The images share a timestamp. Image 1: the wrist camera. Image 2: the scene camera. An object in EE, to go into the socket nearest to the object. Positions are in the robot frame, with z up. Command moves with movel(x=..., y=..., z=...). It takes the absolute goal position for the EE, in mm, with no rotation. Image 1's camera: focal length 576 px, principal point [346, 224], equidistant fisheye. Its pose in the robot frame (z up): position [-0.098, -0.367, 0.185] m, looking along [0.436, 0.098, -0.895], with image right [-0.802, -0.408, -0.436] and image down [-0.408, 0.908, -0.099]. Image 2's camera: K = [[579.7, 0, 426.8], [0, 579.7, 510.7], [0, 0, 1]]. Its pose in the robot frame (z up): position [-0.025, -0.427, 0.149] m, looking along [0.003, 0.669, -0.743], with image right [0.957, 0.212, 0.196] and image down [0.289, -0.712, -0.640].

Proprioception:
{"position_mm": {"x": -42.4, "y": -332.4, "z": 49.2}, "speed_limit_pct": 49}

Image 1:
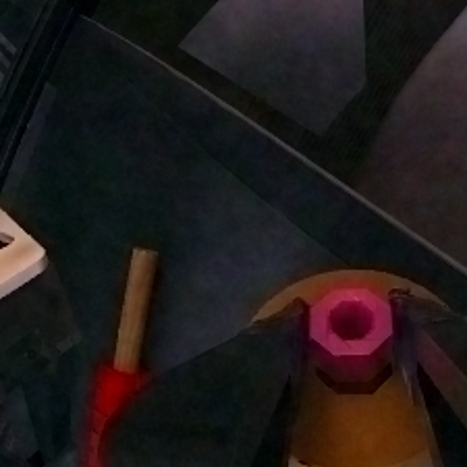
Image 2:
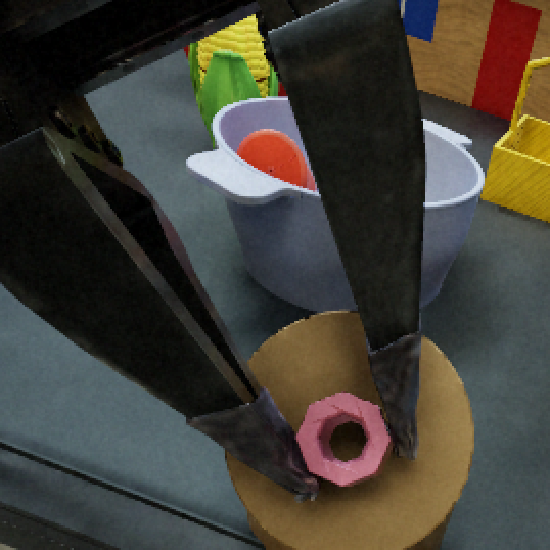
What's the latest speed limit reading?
49%
